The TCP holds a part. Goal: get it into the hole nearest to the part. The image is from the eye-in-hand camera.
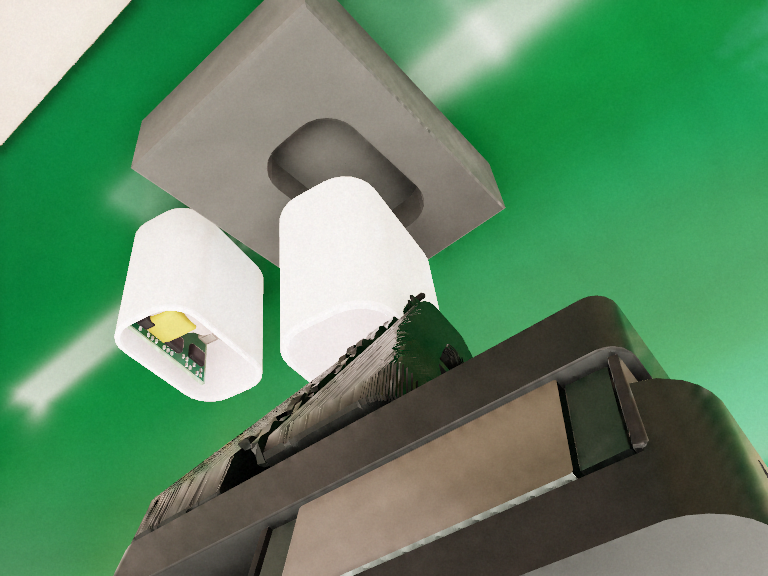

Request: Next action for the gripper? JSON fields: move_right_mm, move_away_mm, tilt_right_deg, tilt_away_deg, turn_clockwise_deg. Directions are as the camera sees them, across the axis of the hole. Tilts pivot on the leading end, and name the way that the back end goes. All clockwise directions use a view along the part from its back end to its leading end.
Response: {"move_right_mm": -0.4, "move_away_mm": -6.2, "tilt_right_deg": 0, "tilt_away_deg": 0, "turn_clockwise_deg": -10}
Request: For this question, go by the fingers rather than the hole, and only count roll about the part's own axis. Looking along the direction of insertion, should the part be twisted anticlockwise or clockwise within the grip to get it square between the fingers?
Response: anticlockwise
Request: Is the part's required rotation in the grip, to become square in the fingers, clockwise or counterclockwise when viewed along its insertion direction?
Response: Counterclockwise
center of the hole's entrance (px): [348, 187]
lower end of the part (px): [357, 243]
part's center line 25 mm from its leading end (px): [365, 314]
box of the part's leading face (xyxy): [280, 175, 427, 299]
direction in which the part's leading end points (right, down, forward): [-0.11, -0.72, 0.69]
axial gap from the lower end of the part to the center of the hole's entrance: 15.7 mm
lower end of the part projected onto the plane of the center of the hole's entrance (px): [352, 205]
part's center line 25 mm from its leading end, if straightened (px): [366, 314]
